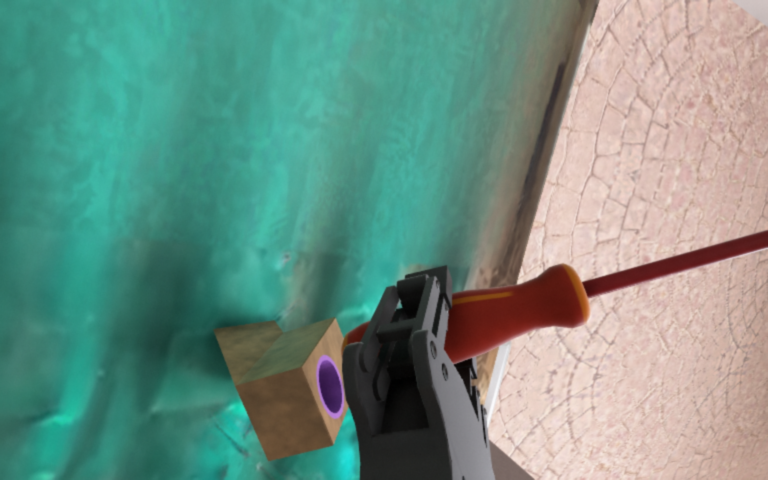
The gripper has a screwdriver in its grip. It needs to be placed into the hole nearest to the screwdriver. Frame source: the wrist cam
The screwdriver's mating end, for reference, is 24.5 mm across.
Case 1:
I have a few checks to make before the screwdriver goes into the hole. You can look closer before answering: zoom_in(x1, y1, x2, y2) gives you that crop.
zoom_in(150, 50, 580, 480)
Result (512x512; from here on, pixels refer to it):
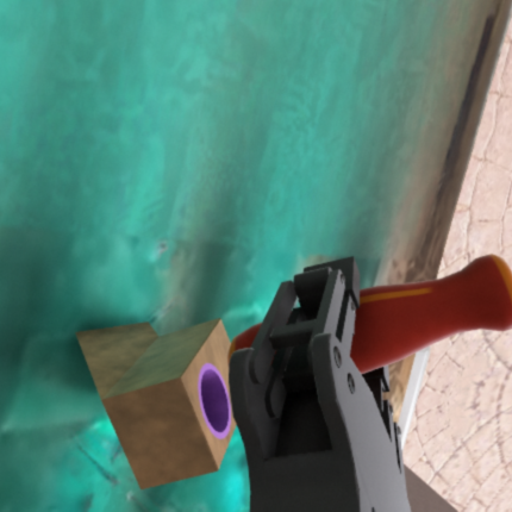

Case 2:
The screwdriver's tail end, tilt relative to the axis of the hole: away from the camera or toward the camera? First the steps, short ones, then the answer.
If it were straight, the screwdriver would be seen about 69° from end-on
It's seen about 71° from end-on
Its tail end leans 71 - 69 = 2° away from the camera, so its leading end points toward the camera
Answer: Away

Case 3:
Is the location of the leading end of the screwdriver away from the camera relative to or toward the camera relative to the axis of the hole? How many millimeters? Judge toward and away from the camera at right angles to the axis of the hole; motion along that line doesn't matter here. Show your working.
Leading end at x=232, y=366, hole at x=215, y=400
Gap along the axis ≈ 22.8 mm
Pushed straight in, it lands at x=176, y=382
Its miss has a component of 34.3 px toward the camera
Scale that way ≈ 1.09 px/mm
Offset = 34.3 / 1.09 = 31.5 mm
Answer: 31.5 mm toward

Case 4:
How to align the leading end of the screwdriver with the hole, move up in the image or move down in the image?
Down
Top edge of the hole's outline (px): x=208, y=368
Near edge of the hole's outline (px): x=202, y=404
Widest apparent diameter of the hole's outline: 65 px
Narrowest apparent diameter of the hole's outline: 25 px
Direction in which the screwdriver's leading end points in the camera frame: [-0.93, 0.31, 0.18]
